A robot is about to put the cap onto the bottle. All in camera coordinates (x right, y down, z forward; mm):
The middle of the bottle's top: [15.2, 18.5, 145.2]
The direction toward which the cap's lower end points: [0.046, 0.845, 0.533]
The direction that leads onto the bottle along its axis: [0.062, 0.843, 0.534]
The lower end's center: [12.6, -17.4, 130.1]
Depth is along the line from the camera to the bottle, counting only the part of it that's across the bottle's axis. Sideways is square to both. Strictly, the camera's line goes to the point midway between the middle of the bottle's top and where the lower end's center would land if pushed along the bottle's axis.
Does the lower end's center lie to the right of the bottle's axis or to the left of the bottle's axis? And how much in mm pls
0.7 mm left

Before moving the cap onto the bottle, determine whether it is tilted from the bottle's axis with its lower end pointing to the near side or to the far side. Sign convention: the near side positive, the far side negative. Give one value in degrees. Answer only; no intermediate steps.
0

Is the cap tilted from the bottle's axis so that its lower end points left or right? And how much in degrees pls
1° left

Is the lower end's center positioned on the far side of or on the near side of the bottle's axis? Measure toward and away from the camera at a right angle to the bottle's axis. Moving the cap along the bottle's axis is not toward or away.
far side
